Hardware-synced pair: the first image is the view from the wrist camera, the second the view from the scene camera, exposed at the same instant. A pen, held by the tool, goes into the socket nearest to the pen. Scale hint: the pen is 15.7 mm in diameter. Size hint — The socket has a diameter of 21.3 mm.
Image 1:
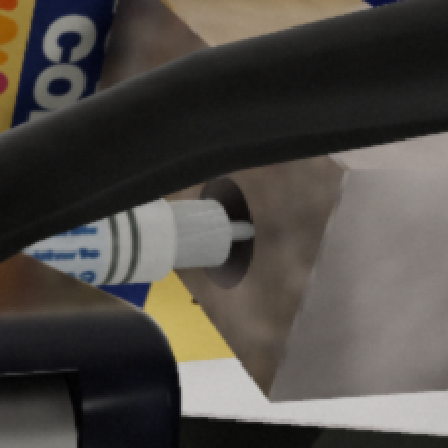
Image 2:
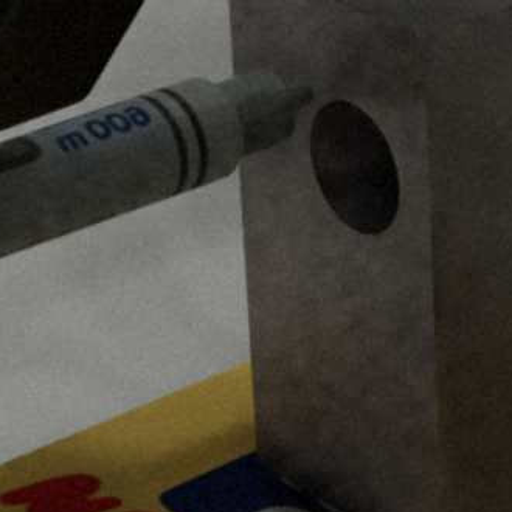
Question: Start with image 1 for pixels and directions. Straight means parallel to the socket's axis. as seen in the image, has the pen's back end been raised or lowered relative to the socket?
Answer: it's been lowered.

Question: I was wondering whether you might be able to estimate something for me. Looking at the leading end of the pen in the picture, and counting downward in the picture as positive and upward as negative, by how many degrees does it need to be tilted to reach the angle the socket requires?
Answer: +2°

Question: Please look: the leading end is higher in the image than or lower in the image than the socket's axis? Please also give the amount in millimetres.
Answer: 0.2 mm higher

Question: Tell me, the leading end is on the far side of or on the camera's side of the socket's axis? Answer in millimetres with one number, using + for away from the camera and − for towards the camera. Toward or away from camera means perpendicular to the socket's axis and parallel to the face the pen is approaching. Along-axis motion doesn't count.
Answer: -13.1

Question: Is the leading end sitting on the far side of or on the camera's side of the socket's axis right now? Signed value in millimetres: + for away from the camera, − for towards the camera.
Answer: -13.1
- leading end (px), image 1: (252, 230)
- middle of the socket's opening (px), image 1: (222, 232)
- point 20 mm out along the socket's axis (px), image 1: (126, 234)
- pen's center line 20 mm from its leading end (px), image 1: (151, 235)
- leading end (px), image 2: (310, 92)
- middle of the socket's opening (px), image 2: (354, 167)
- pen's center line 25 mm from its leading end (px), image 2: (181, 137)
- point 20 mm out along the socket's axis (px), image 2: (250, 206)
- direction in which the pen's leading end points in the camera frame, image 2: [0.76, -0.29, 0.58]
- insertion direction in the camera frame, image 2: [0.77, -0.31, 0.56]
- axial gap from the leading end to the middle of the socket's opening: 1.6 mm
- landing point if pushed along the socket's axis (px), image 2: (319, 89)
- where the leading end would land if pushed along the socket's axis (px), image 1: (260, 230)
